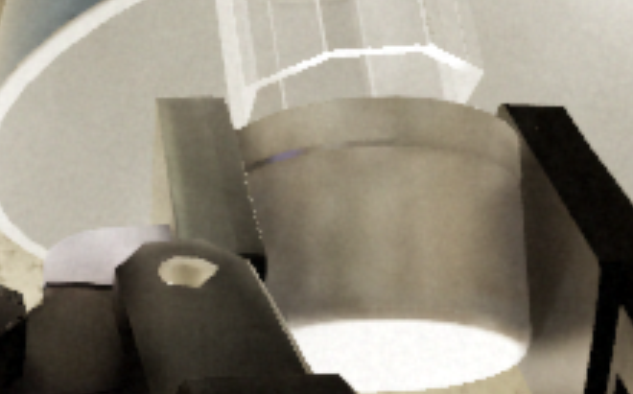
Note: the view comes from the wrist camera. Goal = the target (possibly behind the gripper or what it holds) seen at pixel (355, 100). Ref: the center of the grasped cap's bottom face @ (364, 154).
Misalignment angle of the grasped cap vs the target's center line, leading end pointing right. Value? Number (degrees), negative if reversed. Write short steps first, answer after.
Leading end at (364, 154)
20 mm back along its center line: (376, 343)
If it were straight, that would be at (396, 342)
The difference has a component of 19.9 px left
At about 10.19 px/mm, that's 19.9 / 10.19 = 2.0 mm
Its rear end leans asin(2.0 / 20) = 6° that way, so its leading end points right
Final answer: +6
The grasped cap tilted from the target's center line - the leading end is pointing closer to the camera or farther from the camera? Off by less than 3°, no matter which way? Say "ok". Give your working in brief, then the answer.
If it were straight, the grasped cap would be seen about 70° from end-on
It's seen about 69° from end-on
Its rear end leans 70 - 69 = 1° closer to the camera, so its leading end points farther from the camera
Final answer: ok
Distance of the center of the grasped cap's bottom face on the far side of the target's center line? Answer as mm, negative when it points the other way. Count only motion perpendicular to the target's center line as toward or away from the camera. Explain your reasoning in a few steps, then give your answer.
Leading end at (364, 154), target at (355, 100)
Gap along the axis ≈ 4.2 mm
Pushed straight on, it lands at (358, 117)
Its miss has a component of 16.8 px farther from the camera
Scale that way ≈ 3.58 px/mm
Offset = 16.8 / 3.58 = 4.7 mm
Final answer: +4.7
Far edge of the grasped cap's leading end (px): (373, 205)
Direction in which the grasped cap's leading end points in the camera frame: [0.00, -0.89, 0.45]
